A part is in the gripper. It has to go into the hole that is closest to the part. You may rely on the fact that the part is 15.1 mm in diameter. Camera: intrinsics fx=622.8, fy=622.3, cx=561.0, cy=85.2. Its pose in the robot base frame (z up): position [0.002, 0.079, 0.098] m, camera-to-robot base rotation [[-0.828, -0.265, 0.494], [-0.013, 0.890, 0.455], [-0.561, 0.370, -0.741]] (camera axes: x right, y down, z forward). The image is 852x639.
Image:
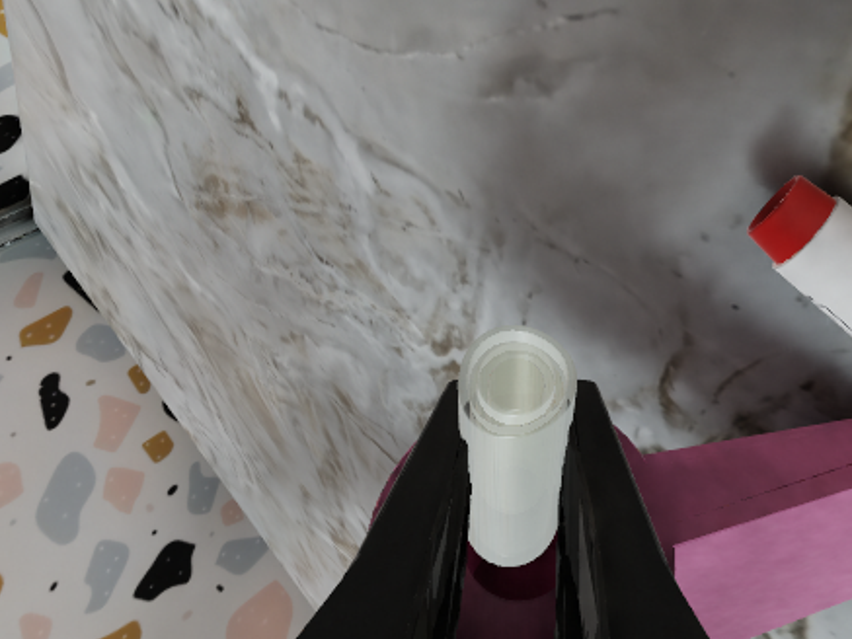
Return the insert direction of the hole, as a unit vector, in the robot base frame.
[0.02, 1.00, 0.00]
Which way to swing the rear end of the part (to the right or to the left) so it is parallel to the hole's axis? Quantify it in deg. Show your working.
Leading end at (511, 509)
30 mm back along its center line: (515, 403)
If it were straight, that would be at (510, 381)
The difference has a component of 5.3 px to the right
At about 7.65 px/mm, that's 5.3 / 7.65 = 0.7 mm
Its rear end leans asin(0.7 / 30) = 1° that way, so its leading end points to the left
Answer: Left, 1 deg
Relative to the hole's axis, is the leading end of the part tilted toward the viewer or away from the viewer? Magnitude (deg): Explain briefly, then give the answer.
If it were straight, the part would be seen about 28° from end-on
It's seen about 22° from end-on
Its rear end leans 28 - 22 = 6° toward the viewer, so its leading end points away from the viewer
Answer: Away, 6 deg
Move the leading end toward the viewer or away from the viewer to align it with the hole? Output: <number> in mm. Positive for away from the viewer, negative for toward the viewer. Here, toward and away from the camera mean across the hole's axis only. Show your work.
Leading end at (511, 509), hole at (521, 528)
Gap along the axis ≈ 2.3 mm
Pushed straight in, it lands at (511, 517)
Its miss has a component of 11.4 px away from the viewer
Scale that way ≈ 6.95 px/mm
Offset = 11.4 / 6.95 = 1.6 mm
Answer: -1.6
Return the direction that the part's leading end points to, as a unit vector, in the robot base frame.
[0.10, 0.99, -0.07]
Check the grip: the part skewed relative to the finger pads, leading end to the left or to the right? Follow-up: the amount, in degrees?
0 deg
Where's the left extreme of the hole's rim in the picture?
(460, 531)
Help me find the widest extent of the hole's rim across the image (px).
133 px
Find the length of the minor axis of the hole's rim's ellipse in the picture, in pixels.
120 px
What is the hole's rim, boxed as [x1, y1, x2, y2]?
[460, 468, 581, 600]
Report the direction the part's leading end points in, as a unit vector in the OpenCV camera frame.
[-0.06, 0.83, 0.55]
